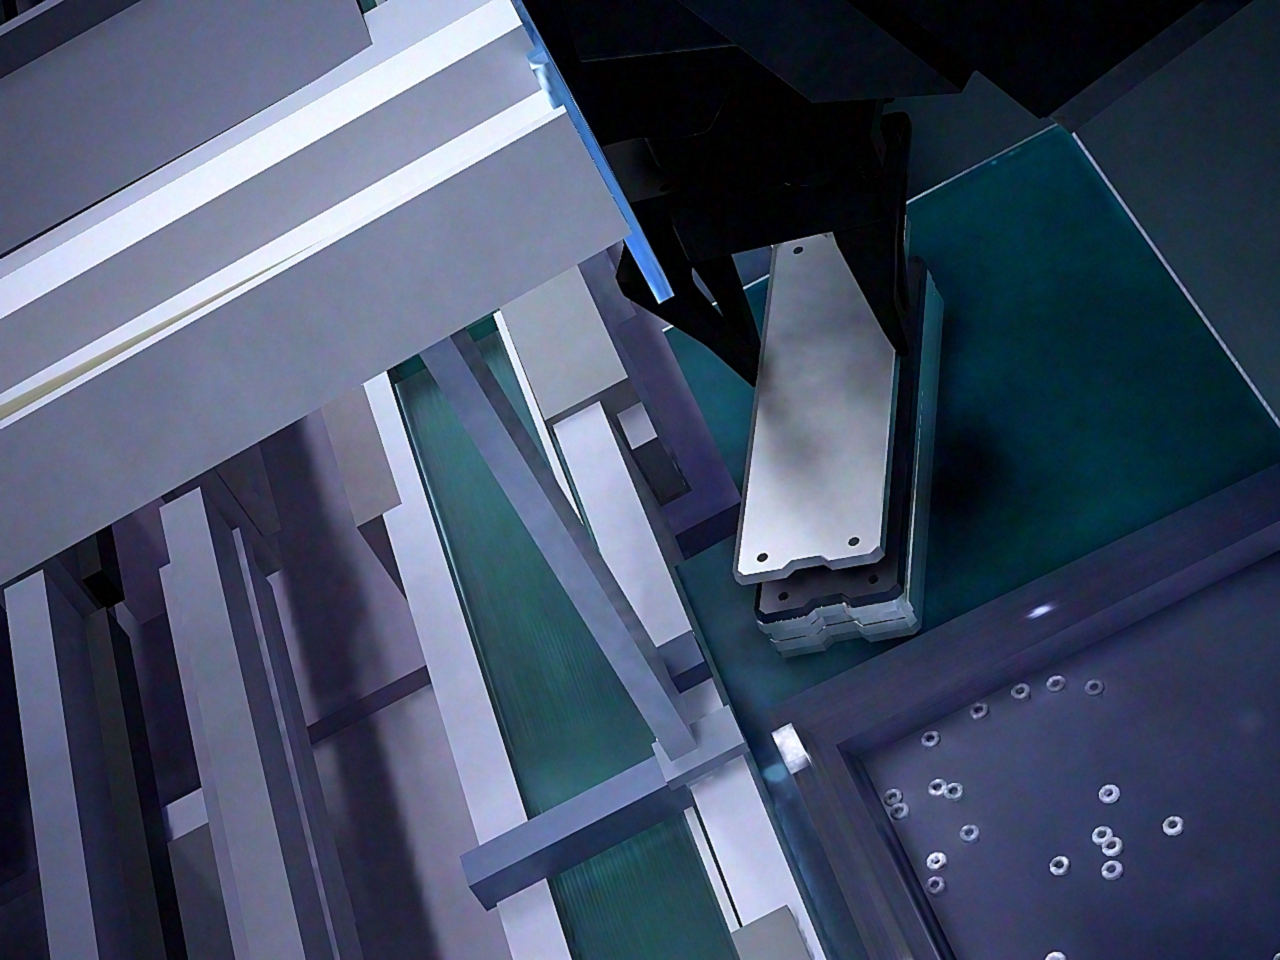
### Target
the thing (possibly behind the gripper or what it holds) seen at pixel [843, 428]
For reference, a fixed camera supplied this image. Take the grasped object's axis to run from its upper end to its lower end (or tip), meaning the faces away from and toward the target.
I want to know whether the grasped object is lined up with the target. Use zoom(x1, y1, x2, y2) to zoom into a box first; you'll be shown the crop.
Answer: zoom(590, 150, 1160, 720)
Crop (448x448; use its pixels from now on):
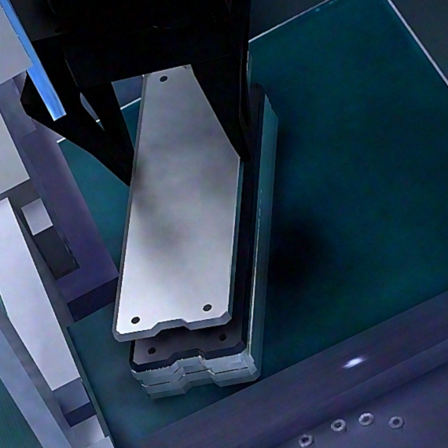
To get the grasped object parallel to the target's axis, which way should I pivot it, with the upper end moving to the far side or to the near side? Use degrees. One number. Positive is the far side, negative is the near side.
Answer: 1
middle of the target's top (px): [198, 219]
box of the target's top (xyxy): [127, 82, 263, 368]
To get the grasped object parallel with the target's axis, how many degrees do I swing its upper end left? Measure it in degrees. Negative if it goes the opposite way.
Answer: 1
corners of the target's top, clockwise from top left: [159, 106], [263, 82], [244, 347], [127, 368]
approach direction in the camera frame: [0.39, 0.67, 0.64]
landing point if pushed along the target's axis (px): [200, 219]
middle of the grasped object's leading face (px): [186, 191]
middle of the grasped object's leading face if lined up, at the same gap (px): [185, 191]
